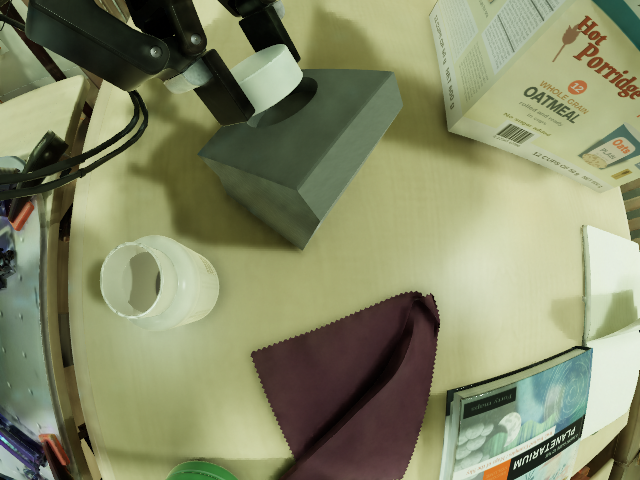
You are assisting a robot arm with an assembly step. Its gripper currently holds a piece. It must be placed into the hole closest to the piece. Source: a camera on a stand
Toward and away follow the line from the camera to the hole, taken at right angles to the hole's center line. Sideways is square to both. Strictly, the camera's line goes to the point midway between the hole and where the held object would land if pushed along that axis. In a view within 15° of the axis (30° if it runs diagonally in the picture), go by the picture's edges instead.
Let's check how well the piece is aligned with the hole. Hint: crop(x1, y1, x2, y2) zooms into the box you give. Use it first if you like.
crop(220, 30, 390, 200)
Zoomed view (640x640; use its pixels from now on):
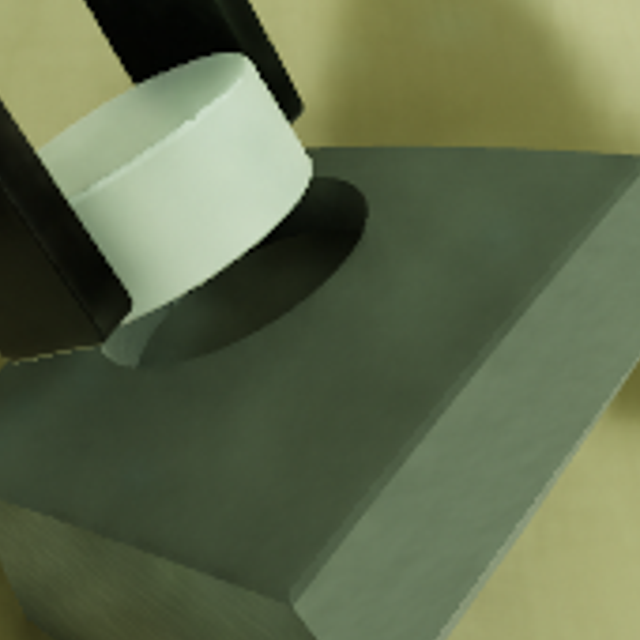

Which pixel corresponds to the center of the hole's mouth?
(227, 264)

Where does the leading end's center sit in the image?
(172, 238)

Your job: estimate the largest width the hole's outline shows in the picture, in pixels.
302

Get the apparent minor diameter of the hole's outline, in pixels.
130

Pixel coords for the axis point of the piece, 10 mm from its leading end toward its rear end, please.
(135, 184)

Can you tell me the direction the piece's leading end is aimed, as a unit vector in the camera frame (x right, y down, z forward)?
[0.42, 0.53, 0.74]

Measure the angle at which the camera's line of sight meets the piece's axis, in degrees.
72

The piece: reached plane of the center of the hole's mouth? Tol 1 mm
No

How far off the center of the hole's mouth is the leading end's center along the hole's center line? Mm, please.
10.7 mm

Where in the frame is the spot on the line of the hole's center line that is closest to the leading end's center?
(193, 210)

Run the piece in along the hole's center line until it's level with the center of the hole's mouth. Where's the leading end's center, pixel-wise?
(208, 293)

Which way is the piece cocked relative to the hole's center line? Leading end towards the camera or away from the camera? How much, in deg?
5° towards

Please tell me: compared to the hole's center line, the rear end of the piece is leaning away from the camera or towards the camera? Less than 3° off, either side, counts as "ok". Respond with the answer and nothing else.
Away

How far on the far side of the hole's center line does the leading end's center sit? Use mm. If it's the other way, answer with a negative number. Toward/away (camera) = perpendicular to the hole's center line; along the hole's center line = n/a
-4.9

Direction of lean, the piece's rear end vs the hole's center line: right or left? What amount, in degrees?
1° left

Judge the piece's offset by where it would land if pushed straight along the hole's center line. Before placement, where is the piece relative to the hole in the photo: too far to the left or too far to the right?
It's too far to the left.

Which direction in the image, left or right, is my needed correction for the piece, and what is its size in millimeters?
Right, 4.7 mm
